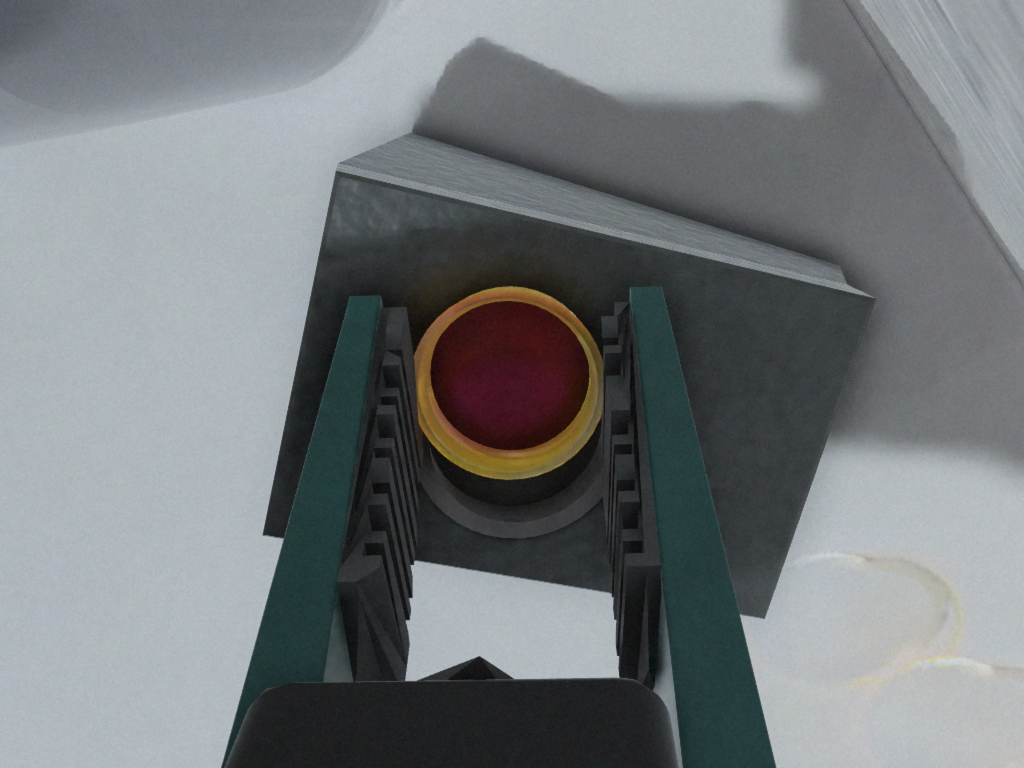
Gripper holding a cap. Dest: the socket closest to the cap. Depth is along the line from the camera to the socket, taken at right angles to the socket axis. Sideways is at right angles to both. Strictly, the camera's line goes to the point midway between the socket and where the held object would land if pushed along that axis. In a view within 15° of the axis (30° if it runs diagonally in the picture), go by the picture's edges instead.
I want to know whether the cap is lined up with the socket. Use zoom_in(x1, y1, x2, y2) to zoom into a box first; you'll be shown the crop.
zoom_in(240, 70, 790, 620)
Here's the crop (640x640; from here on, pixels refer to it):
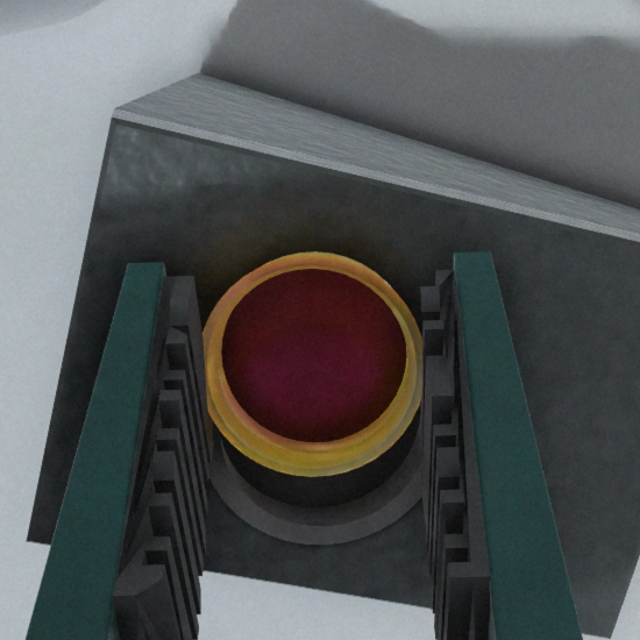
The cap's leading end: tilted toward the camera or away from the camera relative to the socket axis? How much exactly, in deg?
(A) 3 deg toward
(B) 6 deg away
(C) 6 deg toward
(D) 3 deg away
B
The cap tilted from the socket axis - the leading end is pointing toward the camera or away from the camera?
away
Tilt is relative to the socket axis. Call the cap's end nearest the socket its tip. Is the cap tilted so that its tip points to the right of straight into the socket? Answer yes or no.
yes
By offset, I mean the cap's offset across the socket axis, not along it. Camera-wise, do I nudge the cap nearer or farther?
farther
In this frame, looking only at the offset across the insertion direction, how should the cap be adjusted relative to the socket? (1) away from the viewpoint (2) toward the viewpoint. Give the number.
1
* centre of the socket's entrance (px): (326, 429)
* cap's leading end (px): (314, 348)
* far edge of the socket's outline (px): (364, 517)
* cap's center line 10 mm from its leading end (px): (311, 369)
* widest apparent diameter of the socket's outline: 212 px
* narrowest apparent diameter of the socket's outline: 196 px
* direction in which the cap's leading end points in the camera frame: [0.04, -0.25, 0.97]
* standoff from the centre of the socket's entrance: 4 mm
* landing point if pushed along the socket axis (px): (310, 339)
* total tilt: 10 deg
